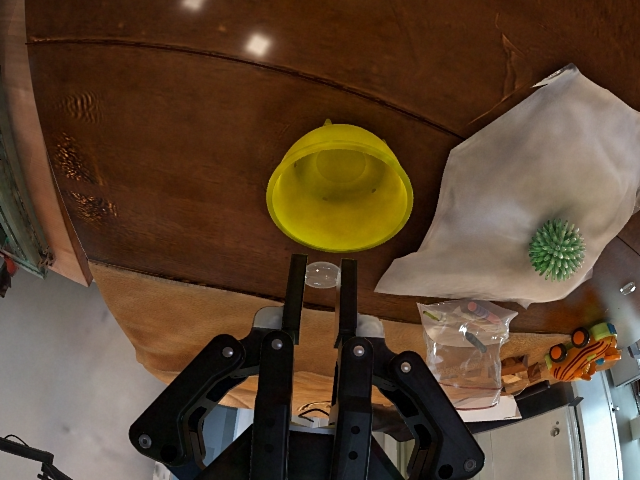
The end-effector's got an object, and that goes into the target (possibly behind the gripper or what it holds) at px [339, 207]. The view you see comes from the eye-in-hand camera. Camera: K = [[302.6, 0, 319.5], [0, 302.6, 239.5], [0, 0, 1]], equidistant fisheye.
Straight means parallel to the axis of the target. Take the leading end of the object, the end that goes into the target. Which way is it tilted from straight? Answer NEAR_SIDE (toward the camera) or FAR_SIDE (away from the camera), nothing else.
NEAR_SIDE
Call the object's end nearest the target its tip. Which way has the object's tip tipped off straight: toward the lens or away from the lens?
Toward the lens, by 8°.
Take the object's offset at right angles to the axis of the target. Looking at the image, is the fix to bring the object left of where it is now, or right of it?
The fix is to bring it right.
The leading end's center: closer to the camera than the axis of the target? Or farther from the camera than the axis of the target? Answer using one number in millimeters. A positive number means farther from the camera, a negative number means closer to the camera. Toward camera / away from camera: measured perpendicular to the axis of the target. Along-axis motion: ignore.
+34.2
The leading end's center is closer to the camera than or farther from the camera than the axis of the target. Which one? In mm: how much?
farther, 34.2 mm
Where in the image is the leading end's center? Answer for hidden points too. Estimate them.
(322, 265)
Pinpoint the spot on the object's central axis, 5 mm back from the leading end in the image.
(322, 274)
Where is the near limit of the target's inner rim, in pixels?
(343, 148)
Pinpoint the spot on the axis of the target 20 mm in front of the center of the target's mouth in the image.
(339, 245)
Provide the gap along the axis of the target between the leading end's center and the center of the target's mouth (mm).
3.9 mm
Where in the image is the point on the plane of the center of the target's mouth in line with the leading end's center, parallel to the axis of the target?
(322, 259)
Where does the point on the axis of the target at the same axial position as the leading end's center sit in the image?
(339, 214)
